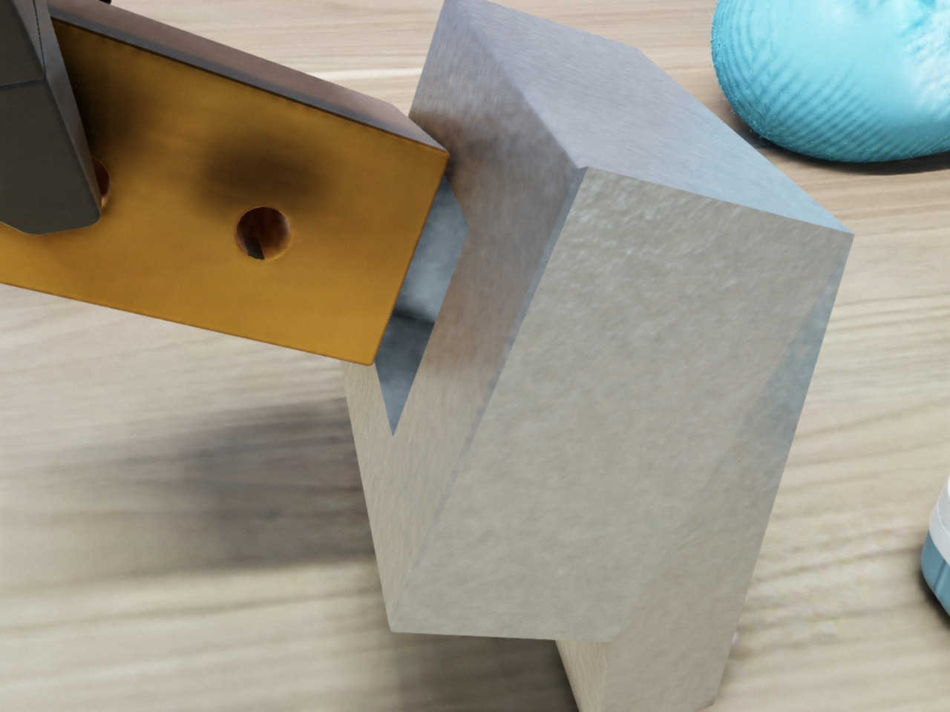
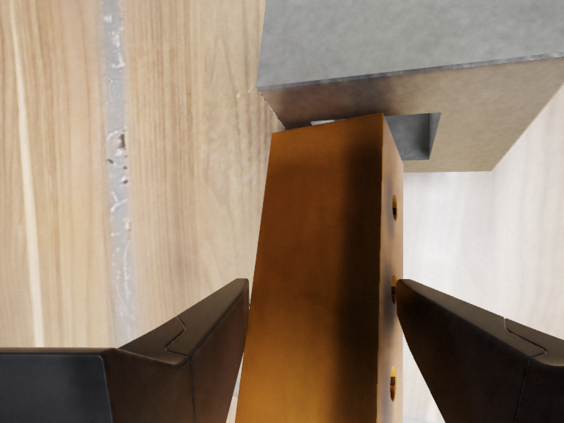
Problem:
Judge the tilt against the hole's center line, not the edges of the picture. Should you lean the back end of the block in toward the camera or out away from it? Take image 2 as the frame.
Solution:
away
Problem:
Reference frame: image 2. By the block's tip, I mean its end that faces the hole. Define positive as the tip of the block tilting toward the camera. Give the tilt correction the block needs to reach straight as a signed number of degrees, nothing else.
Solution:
5
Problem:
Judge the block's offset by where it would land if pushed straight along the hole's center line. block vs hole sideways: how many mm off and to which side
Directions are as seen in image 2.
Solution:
12.8 mm, left
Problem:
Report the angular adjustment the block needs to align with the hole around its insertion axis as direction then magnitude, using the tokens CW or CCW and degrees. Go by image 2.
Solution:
CW 10
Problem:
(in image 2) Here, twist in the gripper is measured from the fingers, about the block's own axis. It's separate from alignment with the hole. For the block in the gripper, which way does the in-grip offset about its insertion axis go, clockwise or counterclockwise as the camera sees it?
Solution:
counterclockwise
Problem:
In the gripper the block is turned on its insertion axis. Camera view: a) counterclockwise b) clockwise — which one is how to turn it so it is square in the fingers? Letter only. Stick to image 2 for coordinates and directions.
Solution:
b
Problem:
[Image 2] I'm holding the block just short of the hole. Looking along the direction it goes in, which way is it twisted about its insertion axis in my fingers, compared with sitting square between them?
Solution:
Counterclockwise
